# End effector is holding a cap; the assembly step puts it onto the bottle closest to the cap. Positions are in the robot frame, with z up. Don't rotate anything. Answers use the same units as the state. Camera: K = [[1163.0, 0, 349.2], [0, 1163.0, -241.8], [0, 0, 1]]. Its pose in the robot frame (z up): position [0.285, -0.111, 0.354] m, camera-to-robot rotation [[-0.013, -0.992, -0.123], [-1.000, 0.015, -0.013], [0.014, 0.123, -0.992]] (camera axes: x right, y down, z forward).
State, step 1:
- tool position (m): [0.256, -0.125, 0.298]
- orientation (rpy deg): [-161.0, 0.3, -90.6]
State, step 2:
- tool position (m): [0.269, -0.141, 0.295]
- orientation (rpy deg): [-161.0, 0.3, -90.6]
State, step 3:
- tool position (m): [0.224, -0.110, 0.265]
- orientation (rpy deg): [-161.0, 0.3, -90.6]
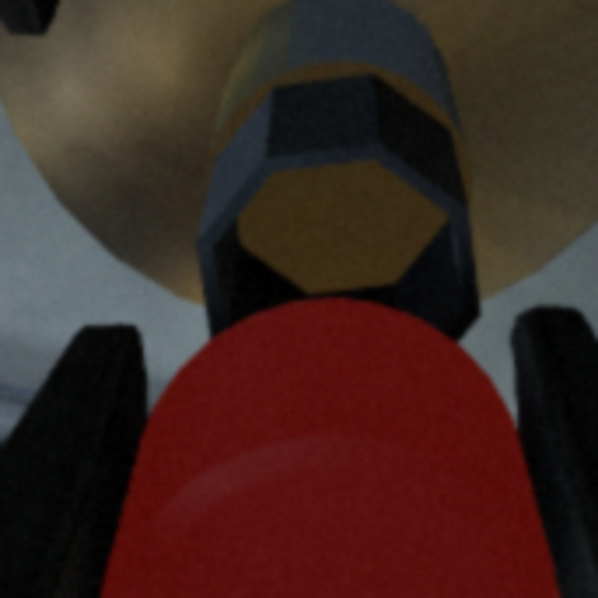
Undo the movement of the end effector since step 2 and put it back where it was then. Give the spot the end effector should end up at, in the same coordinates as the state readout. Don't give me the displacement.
[0.269, -0.141, 0.295]
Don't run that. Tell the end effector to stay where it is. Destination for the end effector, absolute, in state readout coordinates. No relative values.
[0.224, -0.110, 0.265]
